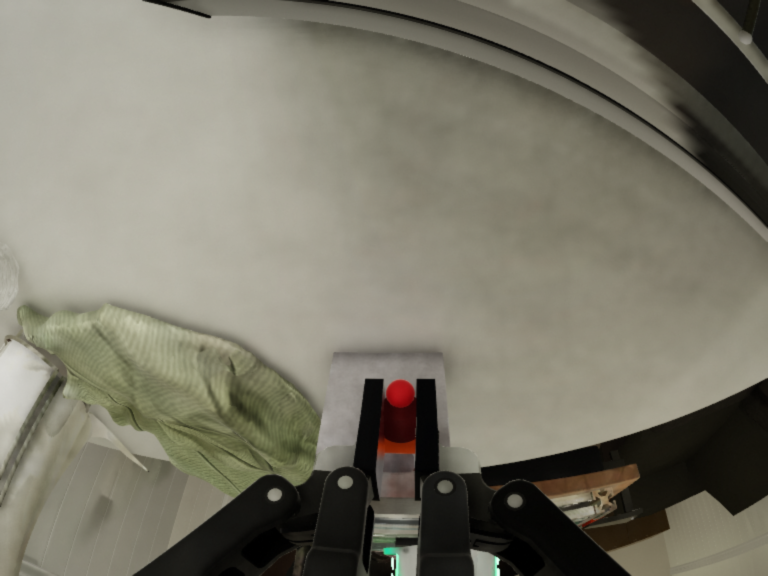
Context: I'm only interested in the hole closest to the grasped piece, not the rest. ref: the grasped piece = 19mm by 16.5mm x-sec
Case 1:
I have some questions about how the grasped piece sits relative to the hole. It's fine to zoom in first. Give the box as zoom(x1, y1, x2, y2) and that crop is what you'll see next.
zoom(310, 330, 490, 510)
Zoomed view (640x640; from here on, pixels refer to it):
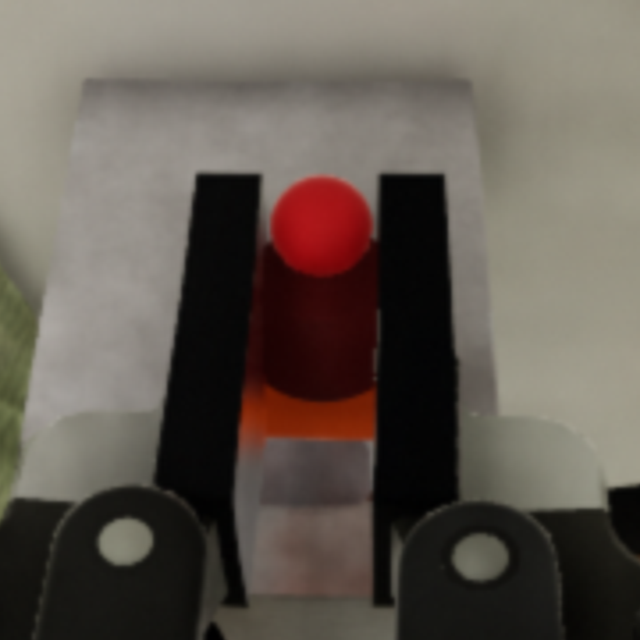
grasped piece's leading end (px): (324, 392)
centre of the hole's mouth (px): (294, 444)
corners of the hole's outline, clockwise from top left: (219, 383), (373, 384), (373, 507), (210, 504)
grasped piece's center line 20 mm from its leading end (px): (322, 267)
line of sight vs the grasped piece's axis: 39°
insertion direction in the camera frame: [0.05, 0.77, 0.63]
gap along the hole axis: 21 mm
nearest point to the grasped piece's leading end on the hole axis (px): (289, 372)
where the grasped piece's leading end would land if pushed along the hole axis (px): (325, 462)
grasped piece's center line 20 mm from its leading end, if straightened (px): (322, 305)
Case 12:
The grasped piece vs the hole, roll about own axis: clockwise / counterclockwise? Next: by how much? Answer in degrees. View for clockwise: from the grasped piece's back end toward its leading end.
1° clockwise
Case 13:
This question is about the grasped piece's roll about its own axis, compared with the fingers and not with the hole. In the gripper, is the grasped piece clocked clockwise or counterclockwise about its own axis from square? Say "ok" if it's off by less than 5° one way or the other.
ok
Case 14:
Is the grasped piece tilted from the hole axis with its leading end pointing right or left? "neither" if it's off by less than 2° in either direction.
neither
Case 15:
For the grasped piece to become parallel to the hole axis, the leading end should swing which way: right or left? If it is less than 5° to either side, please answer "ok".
ok
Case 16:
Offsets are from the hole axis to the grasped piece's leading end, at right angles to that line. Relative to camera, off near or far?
Near
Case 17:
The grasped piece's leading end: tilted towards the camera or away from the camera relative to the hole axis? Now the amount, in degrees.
13° towards
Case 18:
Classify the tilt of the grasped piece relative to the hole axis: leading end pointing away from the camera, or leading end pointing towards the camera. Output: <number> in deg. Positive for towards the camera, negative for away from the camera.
13
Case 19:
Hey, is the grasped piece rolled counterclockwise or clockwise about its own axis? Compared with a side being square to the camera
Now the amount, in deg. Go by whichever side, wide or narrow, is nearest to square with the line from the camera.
3° clockwise
